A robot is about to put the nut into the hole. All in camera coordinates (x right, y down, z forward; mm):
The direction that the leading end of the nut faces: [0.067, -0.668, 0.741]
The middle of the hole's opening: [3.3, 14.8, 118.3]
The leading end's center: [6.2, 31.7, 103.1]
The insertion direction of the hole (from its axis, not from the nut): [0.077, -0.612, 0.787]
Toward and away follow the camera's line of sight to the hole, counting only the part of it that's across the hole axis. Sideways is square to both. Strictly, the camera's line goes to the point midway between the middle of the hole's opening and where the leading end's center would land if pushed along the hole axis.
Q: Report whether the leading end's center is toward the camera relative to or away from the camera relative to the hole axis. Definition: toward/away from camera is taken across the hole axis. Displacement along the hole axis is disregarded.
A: Away
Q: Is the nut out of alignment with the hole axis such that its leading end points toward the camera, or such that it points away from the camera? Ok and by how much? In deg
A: Toward, 4.1°
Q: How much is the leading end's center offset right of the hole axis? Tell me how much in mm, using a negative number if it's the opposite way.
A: 5
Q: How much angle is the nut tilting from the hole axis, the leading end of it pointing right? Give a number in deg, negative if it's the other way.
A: -0.6
